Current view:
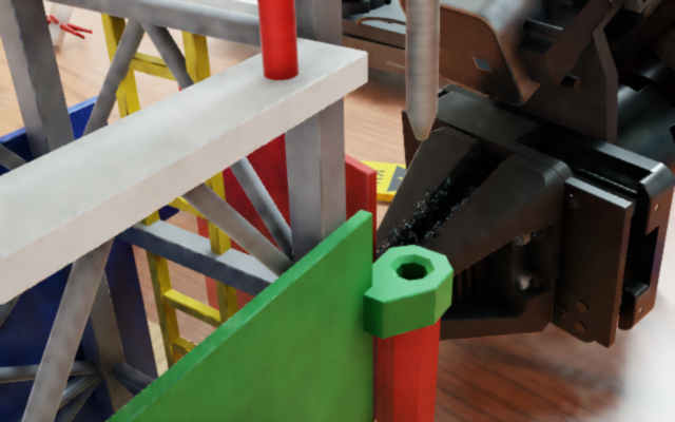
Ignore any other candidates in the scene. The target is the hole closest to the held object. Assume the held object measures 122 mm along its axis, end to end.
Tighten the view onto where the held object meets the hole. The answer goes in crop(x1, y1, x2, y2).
crop(250, 0, 600, 350)
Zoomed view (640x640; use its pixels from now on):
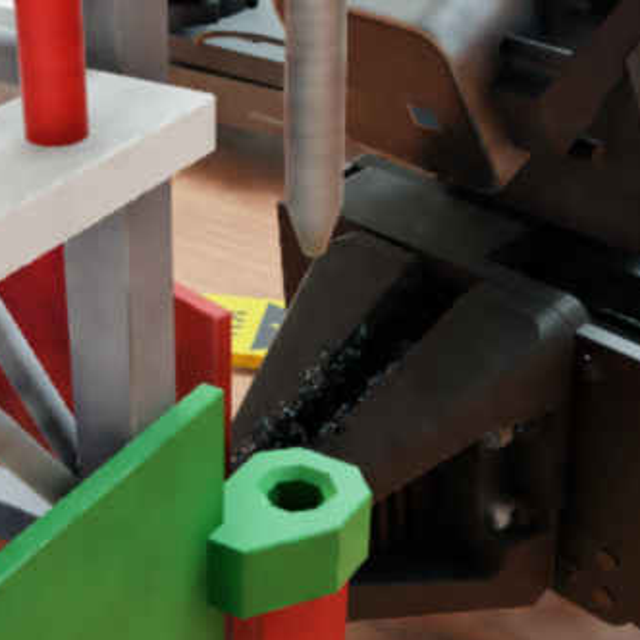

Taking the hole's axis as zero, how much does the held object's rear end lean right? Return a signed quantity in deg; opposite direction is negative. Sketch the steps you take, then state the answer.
Lower end at (313, 253)
20 mm back along its center line: (315, 71)
If it were straight, that would be at (320, 70)
The difference has a component of 5.3 px left
At about 10.19 px/mm, that's 5.3 / 10.19 = 0.5 mm
Its rear end leans asin(0.5 / 20) = 1° that way, so its lower end points right
=> -1

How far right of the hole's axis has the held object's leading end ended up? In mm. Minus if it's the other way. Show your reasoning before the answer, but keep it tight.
Lower end at (313, 253), hole at (295, 488)
Gap along the axis ≈ 31.6 mm
Pushed straight in, it lands at (304, 494)
Its miss has a component of 8.7 px right
Scale that way ≈ 8.47 px/mm
Offset = 8.7 / 8.47 = 1.0 mm
=> +1.0
